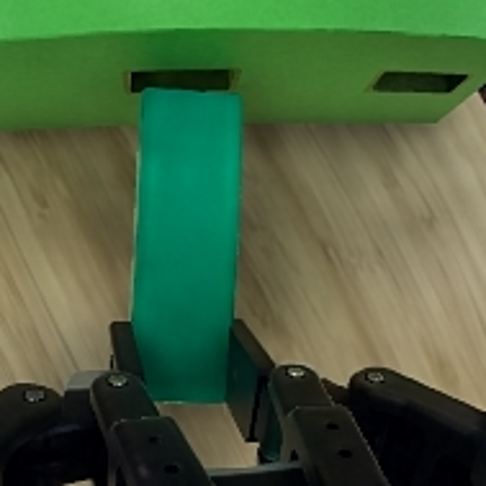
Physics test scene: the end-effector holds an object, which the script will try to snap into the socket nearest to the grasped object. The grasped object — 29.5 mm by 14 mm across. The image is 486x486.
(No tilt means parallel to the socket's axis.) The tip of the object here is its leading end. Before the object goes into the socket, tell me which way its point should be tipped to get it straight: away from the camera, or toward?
Away

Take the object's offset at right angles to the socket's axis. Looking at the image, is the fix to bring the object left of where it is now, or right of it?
The fix is to bring it left.

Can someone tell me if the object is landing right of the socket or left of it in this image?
It's landing right of it.

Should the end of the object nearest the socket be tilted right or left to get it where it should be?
left
